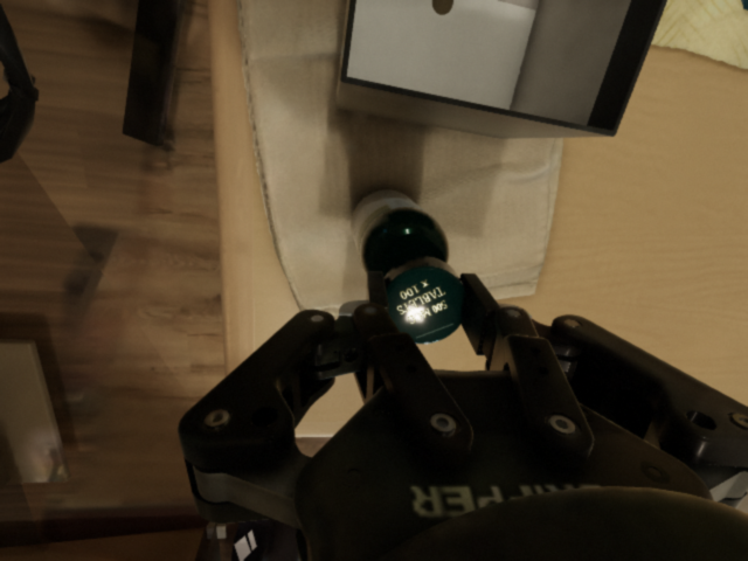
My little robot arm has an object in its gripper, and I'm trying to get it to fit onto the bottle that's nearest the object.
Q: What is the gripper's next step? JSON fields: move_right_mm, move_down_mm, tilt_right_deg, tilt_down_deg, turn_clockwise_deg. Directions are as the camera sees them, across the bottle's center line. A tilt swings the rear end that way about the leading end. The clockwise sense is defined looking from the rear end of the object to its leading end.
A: {"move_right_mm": -1.0, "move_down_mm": -10.4, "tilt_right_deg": 7, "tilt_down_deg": -2, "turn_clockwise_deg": 0}
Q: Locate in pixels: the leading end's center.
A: (420, 294)
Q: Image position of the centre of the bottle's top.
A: (415, 269)
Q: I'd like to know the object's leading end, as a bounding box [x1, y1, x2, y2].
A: [379, 255, 461, 329]
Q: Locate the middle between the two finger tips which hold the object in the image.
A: (419, 289)
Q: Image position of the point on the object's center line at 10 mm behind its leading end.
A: (423, 304)
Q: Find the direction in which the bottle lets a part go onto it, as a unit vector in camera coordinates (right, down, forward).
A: [-0.12, -0.37, 0.92]
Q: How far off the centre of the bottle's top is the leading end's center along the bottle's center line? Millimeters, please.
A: 7.6 mm
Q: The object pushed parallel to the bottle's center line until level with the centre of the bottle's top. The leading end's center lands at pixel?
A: (416, 288)
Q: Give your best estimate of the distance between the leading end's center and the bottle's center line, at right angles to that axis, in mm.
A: 10.4 mm
